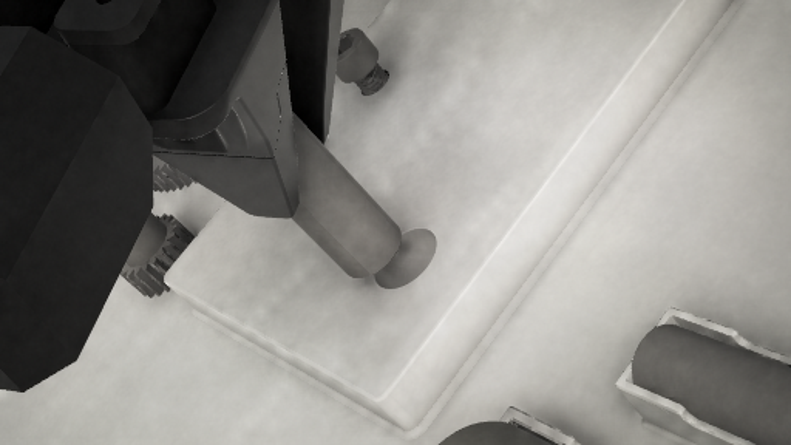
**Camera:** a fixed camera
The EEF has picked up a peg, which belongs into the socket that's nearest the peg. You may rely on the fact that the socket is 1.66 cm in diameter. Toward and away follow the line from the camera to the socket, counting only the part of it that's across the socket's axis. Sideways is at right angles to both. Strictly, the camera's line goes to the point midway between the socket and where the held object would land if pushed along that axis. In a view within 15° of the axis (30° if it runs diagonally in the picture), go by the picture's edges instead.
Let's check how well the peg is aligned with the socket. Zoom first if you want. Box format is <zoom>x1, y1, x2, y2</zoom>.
<zoom>250, 120, 490, 360</zoom>
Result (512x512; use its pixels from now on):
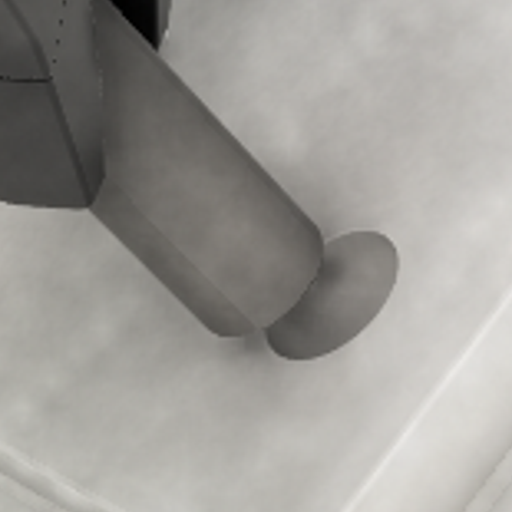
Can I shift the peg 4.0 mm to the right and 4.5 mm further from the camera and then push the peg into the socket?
No. That move goes the wrong way. Move the peg 4.0 mm to the right and 4.5 mm nearer to the camera. Then push it straight in.
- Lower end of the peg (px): x=262, y=278
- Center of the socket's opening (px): x=330, y=293
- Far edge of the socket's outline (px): x=298, y=260
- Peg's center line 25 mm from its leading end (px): x=124, y=133
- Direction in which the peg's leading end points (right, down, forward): [0.55, 0.60, 0.59]
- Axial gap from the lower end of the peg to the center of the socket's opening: 4.3 mm
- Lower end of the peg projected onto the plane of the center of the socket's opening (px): x=286, y=302
